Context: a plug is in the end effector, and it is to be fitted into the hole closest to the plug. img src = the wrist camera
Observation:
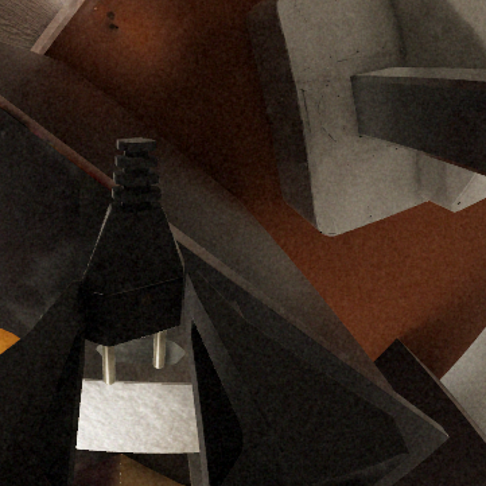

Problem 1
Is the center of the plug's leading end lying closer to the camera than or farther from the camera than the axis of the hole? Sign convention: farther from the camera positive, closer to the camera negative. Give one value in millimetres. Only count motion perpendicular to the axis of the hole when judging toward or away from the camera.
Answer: -18.2

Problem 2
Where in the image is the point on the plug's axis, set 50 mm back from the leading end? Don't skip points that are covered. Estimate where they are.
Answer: x=135, y=245

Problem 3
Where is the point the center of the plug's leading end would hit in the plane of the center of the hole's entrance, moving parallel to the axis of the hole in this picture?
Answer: x=133, y=382

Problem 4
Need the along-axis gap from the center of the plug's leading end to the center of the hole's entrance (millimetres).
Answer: 3.4 mm

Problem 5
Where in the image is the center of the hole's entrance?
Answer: x=141, y=351

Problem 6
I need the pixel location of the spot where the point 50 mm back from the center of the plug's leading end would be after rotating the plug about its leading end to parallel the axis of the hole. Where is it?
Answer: x=147, y=246

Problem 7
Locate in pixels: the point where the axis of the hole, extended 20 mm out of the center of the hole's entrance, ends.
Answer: x=145, y=309

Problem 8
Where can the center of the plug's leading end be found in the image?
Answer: x=134, y=375

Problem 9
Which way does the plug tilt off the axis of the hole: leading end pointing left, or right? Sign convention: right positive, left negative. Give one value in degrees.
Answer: 3.9

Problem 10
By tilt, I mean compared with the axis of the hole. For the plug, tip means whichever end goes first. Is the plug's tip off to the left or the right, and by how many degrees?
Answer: The right, 3.9°

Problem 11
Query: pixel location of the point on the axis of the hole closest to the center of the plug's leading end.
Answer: x=141, y=344
